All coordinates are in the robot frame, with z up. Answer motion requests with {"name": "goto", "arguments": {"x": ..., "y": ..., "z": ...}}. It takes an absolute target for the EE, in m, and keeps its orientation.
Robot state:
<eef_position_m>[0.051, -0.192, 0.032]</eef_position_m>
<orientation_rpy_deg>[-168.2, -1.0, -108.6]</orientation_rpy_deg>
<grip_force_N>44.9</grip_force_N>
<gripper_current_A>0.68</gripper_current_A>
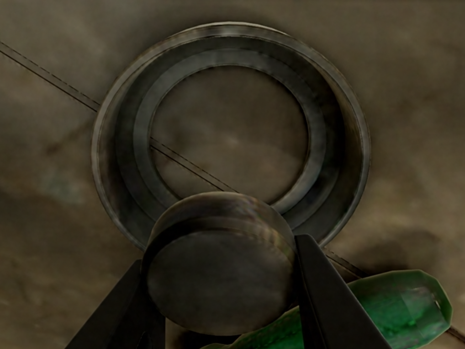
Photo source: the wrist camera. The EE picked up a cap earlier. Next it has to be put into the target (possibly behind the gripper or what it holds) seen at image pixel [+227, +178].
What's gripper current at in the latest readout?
0.68 A
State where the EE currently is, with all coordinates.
[0.051, -0.192, 0.032]
